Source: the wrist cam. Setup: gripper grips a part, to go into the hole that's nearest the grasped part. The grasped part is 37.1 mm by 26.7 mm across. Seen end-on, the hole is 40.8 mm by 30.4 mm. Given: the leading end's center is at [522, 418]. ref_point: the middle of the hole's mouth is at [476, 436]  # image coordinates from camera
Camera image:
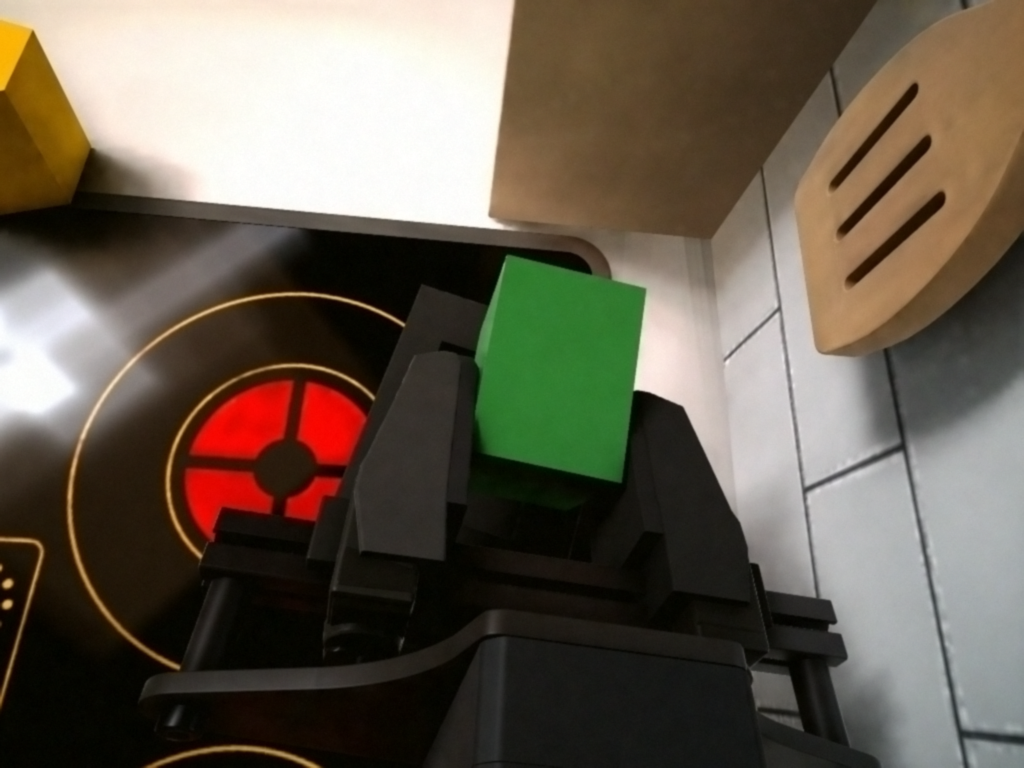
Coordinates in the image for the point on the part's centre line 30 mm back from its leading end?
[551, 379]
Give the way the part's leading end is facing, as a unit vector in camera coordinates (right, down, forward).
[-0.17, 0.29, 0.94]
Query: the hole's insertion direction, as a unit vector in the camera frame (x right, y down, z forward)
[-0.12, 0.38, 0.92]
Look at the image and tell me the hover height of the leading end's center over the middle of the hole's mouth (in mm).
5.1 mm
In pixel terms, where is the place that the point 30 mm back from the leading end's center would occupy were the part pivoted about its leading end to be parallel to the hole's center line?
[544, 365]
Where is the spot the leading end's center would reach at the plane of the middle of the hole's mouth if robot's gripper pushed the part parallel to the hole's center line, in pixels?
[519, 425]
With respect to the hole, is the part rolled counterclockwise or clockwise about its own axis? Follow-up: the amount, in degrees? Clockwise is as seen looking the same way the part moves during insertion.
Counterclockwise, 7°
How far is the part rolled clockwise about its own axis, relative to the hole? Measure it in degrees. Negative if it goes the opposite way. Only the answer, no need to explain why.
-7
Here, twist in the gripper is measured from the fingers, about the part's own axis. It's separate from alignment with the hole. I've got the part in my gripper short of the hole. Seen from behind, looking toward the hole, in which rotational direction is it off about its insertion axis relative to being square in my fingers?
Clockwise
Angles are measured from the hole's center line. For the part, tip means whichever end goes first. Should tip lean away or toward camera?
toward
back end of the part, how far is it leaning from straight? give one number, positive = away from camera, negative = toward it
-4°
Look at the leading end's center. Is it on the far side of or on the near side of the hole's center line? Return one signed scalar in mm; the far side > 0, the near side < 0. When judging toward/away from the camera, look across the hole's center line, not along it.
+5.7
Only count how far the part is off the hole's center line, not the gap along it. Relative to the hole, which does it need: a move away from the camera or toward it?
toward
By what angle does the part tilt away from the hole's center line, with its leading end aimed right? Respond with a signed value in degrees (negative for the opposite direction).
-4
